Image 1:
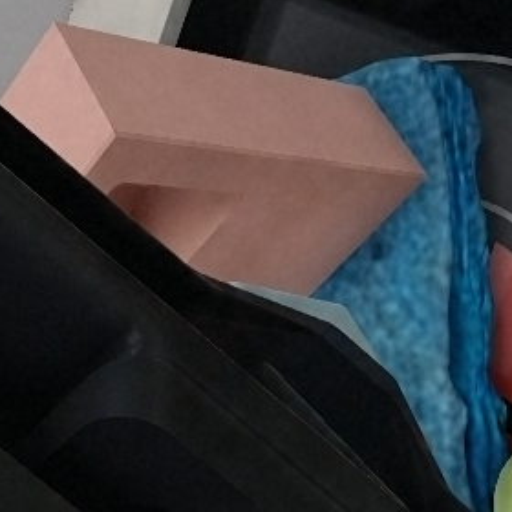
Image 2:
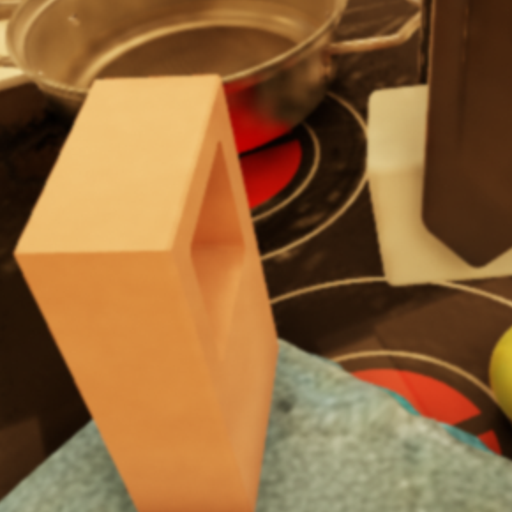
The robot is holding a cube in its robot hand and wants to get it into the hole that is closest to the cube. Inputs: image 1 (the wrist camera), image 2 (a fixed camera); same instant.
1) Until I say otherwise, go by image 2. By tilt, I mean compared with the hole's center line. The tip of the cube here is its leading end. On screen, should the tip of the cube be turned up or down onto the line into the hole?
up
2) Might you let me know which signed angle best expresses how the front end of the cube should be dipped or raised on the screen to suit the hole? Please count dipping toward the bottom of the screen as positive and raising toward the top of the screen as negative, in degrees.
-5°
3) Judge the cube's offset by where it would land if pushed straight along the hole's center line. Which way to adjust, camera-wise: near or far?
Near.
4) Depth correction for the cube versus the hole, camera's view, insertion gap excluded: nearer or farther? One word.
nearer
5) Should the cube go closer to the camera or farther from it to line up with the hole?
Closer
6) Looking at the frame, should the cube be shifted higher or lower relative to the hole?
Lower
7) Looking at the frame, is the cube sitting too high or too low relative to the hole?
Too high
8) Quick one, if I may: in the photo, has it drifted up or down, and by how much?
Up, 9 mm
